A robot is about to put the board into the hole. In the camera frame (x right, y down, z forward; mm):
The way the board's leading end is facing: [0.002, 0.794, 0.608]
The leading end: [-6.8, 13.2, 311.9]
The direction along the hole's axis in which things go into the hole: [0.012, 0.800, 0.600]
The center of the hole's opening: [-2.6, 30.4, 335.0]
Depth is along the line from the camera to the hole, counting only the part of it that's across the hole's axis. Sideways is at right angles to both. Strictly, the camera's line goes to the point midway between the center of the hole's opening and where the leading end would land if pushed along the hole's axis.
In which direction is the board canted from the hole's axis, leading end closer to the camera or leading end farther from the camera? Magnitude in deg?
farther, 1°
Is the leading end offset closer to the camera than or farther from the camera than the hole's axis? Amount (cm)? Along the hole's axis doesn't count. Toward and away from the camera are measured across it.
closer, 0.80 cm
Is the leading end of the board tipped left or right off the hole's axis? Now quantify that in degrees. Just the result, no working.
left, 1°
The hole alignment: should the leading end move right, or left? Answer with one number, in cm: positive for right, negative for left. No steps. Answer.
0.41
